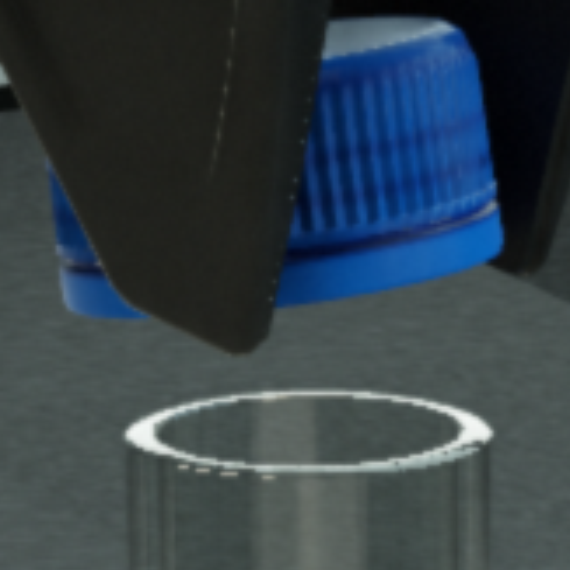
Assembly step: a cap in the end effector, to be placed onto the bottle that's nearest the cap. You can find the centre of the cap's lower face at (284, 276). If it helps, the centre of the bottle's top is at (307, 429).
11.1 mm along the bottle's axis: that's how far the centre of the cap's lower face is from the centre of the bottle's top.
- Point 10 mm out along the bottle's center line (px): (306, 295)
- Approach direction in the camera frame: [0.01, 0.96, 0.27]
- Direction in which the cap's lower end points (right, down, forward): [0.13, 0.97, 0.19]
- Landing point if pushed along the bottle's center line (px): (285, 425)
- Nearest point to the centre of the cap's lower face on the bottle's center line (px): (306, 280)
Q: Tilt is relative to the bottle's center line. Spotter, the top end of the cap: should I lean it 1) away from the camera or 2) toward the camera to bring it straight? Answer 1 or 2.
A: 2
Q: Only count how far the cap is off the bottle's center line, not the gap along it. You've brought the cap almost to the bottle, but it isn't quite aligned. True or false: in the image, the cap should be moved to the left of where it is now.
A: False
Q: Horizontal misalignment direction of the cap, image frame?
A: left
